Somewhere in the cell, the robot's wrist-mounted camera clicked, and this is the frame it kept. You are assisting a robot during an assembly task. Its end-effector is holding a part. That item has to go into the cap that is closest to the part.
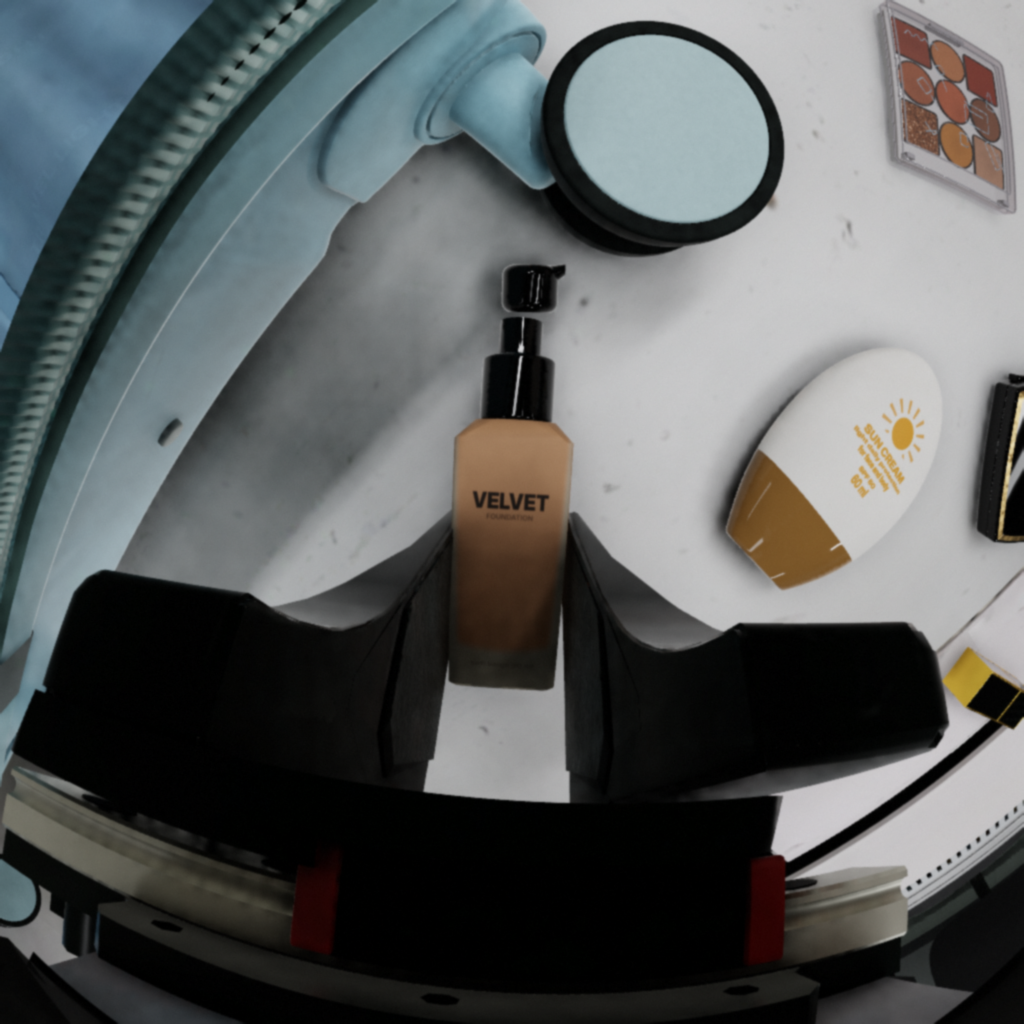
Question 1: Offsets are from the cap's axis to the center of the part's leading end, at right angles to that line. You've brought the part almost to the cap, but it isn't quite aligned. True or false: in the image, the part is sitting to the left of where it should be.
True
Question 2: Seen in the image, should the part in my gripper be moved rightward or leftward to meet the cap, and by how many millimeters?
Rightward, 1.9 mm
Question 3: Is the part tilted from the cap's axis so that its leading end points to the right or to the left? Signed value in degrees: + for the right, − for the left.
1
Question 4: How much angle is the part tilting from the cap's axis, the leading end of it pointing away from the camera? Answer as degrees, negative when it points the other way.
16
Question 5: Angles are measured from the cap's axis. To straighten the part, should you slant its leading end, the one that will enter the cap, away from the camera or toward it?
toward
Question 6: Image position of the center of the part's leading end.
[521, 322]
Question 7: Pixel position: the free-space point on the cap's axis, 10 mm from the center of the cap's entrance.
[528, 348]
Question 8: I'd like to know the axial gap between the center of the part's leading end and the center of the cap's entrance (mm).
2.9
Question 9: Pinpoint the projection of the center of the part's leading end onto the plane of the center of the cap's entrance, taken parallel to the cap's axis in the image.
[522, 311]
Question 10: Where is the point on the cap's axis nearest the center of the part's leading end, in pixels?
[528, 322]
